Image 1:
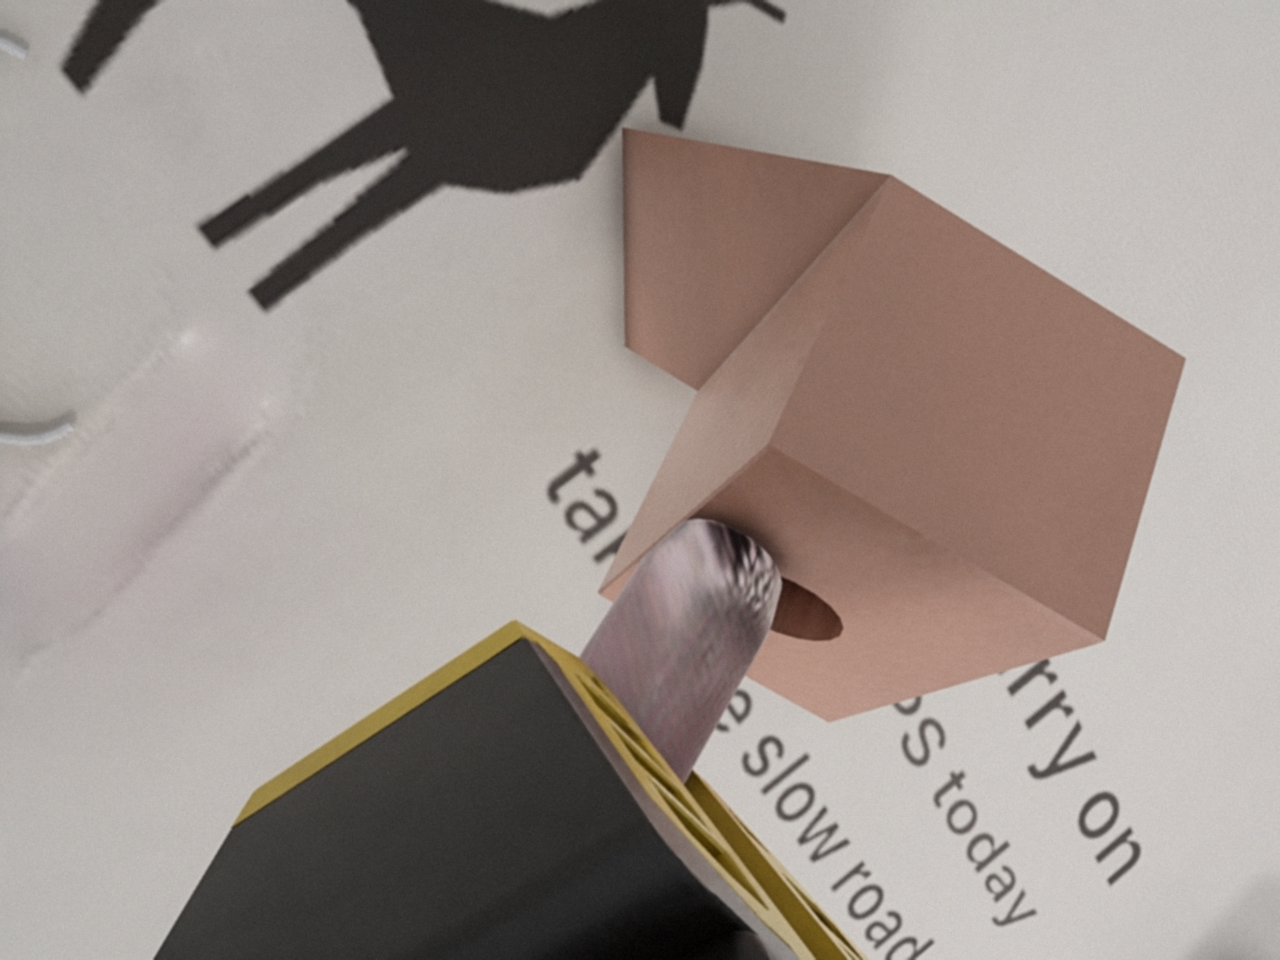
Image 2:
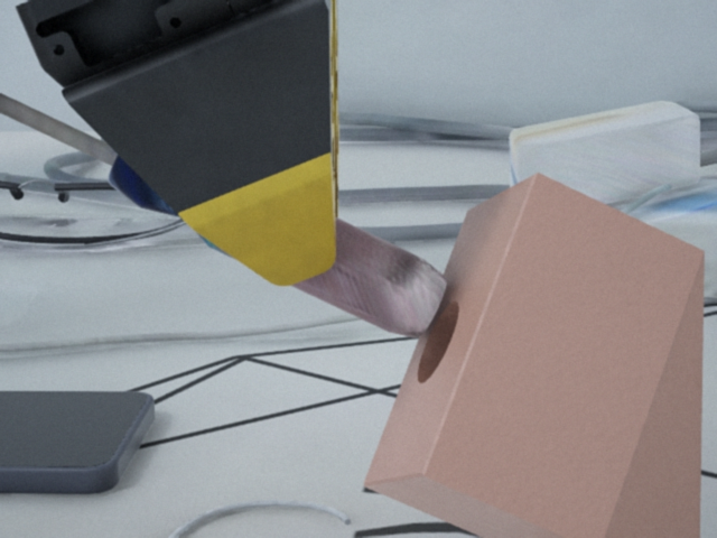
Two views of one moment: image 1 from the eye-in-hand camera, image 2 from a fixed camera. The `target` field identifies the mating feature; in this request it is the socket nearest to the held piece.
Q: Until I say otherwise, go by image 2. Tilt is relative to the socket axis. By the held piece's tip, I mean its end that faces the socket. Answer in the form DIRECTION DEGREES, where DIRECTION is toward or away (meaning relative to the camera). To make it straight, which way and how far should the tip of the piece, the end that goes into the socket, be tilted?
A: away 7
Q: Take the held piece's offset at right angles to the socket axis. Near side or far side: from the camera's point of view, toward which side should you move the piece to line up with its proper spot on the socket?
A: Near side
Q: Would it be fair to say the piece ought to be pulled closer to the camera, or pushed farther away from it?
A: pulled
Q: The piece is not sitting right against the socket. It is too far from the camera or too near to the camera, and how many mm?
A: Too far from the camera, by 13.0 mm.
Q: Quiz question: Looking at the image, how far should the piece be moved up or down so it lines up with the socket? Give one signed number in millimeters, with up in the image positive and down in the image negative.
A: -6.7 mm
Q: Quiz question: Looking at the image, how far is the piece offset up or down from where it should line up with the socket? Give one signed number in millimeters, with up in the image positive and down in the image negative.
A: +6.7 mm
